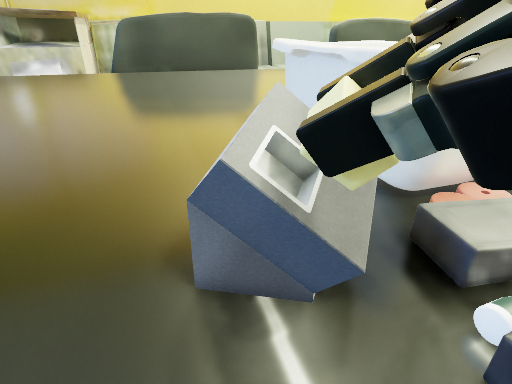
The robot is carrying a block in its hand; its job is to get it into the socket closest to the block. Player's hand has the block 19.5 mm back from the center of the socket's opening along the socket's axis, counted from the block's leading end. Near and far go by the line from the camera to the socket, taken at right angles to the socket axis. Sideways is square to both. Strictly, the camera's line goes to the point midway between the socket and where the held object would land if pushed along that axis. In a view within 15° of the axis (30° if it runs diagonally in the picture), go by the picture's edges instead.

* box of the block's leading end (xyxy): [297, 110, 354, 193]
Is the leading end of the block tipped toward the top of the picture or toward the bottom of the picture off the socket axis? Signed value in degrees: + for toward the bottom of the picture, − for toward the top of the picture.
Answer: -1
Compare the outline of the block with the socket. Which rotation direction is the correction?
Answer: Clockwise
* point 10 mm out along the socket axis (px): (304, 153)
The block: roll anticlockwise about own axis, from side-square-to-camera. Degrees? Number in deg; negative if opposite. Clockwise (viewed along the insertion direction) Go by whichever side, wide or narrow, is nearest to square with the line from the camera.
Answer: 26
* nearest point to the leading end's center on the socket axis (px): (320, 140)
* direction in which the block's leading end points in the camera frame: [-0.55, 0.46, 0.70]
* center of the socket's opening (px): (290, 166)
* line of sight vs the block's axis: 60°
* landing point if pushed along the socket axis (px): (298, 175)
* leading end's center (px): (328, 150)
